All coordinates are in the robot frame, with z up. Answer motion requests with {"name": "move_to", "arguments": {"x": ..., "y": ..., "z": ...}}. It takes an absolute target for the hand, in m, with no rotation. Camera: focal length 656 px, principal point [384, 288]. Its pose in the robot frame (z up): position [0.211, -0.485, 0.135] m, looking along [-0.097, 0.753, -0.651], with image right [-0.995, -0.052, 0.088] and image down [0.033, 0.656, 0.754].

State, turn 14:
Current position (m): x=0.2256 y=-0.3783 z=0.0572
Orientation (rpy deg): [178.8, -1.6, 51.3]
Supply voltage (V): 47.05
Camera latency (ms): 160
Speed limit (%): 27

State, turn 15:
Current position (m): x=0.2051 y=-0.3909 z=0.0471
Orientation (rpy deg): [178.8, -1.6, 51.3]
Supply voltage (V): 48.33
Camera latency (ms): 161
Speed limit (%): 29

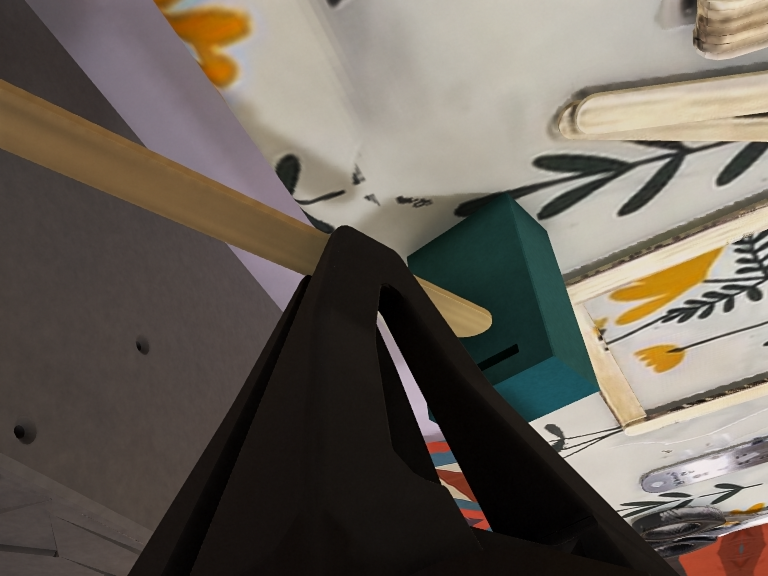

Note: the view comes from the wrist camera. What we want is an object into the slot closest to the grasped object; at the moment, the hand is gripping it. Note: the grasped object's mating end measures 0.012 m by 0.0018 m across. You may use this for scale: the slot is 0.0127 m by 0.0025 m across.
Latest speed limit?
29%
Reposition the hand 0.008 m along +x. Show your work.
Now at x=0.2051 y=-0.3909 z=0.0471
Move by x=0.0080 y=0.0000 z=0.0000
x: 0.2051 + 0.0080 = 0.2131
y: -0.3909 + 0.0000 = -0.3909
z: 0.0471 + 0.0000 = 0.0471
Answer: {"name": "move_to", "arguments": {"x": 0.2131, "y": -0.3909, "z": 0.0471}}
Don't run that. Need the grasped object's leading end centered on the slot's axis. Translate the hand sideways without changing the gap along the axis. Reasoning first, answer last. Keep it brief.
Now at x=0.2051 y=-0.3909 z=0.0471
Move by x=0.0025 y=0.0024 z=0.0018
x: 0.2051 + 0.0025 = 0.2076
y: -0.3909 + 0.0024 = -0.3885
z: 0.0471 + 0.0018 = 0.0489
Answer: {"name": "move_to", "arguments": {"x": 0.2076, "y": -0.3885, "z": 0.0489}}
